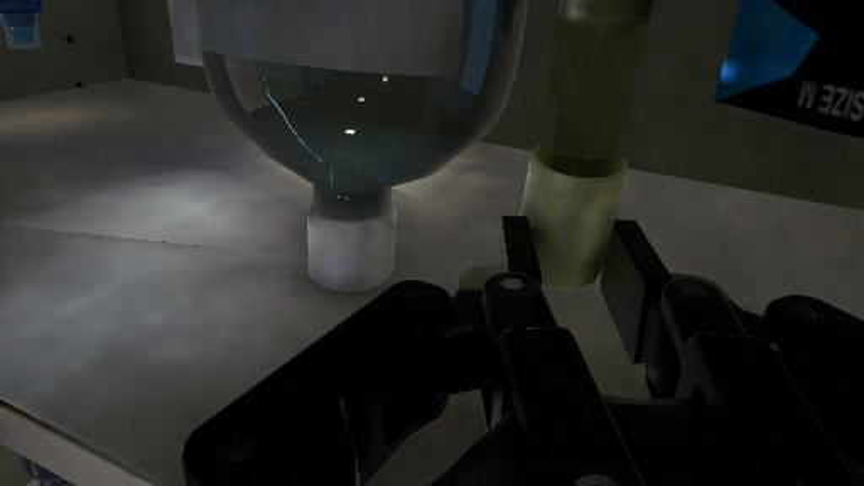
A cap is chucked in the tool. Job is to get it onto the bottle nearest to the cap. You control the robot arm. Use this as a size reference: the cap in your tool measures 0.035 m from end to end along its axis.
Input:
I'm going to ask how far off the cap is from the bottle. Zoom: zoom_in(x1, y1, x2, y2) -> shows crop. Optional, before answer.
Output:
zoom_in(490, 80, 730, 320)
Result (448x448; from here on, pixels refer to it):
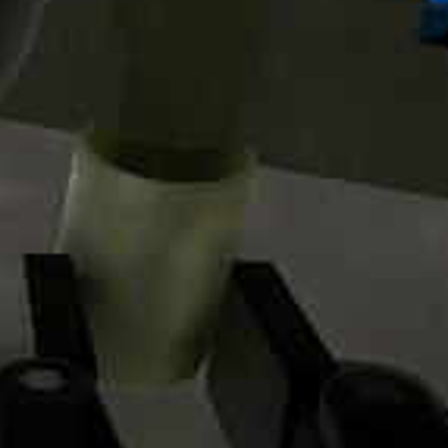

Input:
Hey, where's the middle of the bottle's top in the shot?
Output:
[170, 126]

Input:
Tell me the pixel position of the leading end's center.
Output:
[168, 144]

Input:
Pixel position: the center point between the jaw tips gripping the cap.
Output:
[136, 317]

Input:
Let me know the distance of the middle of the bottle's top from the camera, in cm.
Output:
16.2 cm

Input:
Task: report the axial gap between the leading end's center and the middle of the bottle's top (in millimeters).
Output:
3 mm

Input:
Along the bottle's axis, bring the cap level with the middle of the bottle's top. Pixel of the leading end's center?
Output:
[171, 126]

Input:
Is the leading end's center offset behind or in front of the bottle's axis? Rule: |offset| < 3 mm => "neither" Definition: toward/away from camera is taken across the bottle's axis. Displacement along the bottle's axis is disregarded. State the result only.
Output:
neither

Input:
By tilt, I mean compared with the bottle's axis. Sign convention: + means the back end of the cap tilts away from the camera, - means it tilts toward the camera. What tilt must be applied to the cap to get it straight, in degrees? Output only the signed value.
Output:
-9

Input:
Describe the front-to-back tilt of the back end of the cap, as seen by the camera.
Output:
Leaning away from the camera

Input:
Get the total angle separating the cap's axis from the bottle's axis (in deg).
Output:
9 degrees
